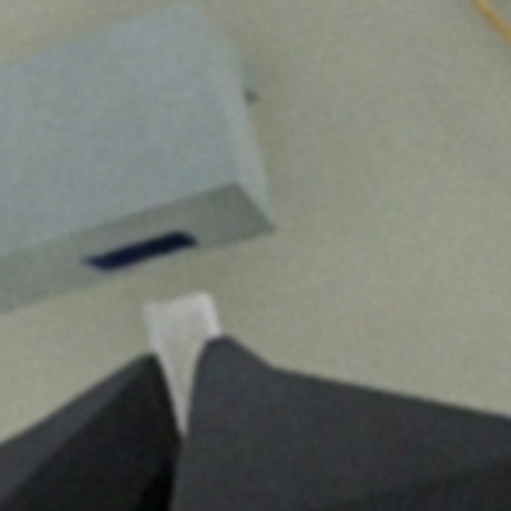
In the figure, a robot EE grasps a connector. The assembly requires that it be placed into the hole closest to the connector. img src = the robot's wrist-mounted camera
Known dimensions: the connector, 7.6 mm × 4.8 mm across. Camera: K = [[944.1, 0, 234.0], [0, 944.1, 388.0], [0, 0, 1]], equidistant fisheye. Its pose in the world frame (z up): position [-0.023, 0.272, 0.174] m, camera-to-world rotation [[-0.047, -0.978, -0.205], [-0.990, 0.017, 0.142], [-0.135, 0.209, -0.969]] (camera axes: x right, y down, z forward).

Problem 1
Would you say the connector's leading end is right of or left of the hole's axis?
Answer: right
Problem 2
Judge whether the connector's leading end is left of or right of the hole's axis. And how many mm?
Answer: right, 3 mm
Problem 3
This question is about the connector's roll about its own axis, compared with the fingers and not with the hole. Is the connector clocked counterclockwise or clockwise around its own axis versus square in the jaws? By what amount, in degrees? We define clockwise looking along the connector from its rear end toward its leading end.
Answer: counterclockwise, 16°
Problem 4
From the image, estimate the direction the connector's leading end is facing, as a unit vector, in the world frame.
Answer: [0.94, 0.23, -0.24]
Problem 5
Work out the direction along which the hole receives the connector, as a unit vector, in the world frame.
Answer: [0.94, 0.23, -0.24]
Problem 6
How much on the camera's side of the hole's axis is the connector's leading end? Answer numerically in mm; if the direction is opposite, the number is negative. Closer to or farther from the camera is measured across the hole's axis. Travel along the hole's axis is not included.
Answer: 2
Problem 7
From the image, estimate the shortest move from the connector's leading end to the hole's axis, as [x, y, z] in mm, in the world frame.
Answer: [-0.9, 3.0, -0.8]
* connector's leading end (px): [175, 297]
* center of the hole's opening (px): [142, 252]
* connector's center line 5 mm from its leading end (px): [185, 335]
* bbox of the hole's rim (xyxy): [84, 230, 197, 271]
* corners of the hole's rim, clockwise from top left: [84, 259], [178, 230], [197, 244], [109, 271]
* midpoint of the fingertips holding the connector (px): [196, 390]
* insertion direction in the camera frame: [-0.24, -0.97, 0.08]
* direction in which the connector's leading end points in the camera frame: [-0.24, -0.97, 0.07]
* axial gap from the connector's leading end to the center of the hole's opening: 7 mm
